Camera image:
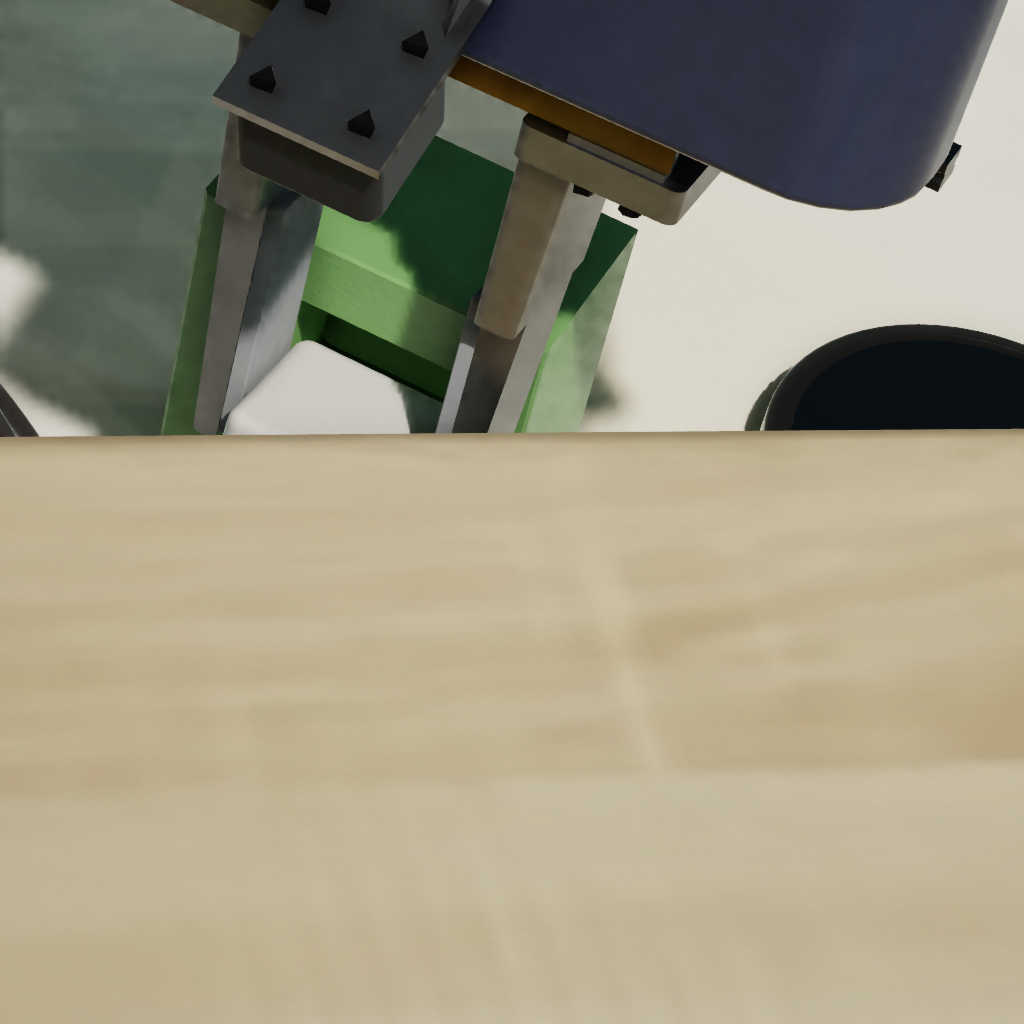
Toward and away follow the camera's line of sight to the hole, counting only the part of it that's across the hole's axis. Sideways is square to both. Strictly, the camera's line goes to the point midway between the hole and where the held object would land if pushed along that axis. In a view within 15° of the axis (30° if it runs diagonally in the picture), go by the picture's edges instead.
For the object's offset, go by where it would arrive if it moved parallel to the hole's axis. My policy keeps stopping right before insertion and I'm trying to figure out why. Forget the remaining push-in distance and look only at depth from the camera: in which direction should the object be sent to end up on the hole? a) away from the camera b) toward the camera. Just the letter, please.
b

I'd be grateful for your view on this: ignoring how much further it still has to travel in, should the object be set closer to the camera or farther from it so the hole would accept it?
closer

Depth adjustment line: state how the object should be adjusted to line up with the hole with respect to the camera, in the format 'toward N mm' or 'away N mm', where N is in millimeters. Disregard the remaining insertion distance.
toward 2 mm

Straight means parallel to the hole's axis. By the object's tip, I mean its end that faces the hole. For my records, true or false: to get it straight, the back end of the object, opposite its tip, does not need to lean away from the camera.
False

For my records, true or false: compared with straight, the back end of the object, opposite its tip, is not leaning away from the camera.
True

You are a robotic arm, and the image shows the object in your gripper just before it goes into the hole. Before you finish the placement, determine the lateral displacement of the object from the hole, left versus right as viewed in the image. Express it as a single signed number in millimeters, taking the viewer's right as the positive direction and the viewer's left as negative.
+3 mm
